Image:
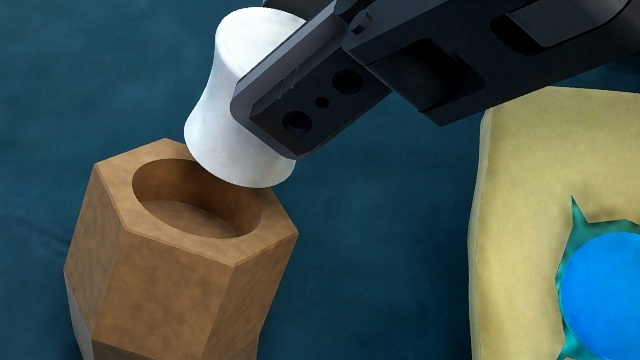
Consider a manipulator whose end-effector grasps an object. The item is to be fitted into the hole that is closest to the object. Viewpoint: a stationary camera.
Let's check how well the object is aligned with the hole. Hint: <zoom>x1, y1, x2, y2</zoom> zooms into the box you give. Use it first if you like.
<zoom>40, 30, 320, 310</zoom>
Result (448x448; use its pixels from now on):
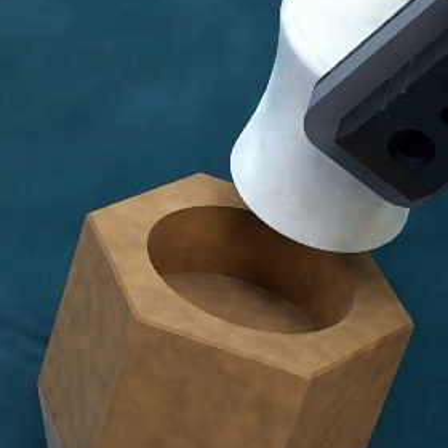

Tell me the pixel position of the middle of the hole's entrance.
(252, 267)

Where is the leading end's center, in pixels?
(320, 182)

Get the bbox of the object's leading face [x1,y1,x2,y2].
[230, 117, 408, 252]

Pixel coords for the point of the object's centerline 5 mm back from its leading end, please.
(331, 159)

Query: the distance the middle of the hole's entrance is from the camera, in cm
31.6 cm

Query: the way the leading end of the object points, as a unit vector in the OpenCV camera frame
[-0.35, 0.67, 0.65]

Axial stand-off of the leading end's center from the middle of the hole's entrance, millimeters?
8.8 mm

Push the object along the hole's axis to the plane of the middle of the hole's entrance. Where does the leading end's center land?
(304, 230)

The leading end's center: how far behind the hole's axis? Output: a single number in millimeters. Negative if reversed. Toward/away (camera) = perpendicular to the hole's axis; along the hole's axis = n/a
15.2

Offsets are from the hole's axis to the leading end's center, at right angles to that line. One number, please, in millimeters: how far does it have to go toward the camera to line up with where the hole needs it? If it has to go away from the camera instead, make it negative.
+15.2 mm

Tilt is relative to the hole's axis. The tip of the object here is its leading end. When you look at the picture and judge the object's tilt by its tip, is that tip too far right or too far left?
The tip is too far left.

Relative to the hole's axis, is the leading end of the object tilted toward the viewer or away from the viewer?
away

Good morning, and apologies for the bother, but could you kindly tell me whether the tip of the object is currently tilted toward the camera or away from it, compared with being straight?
Away
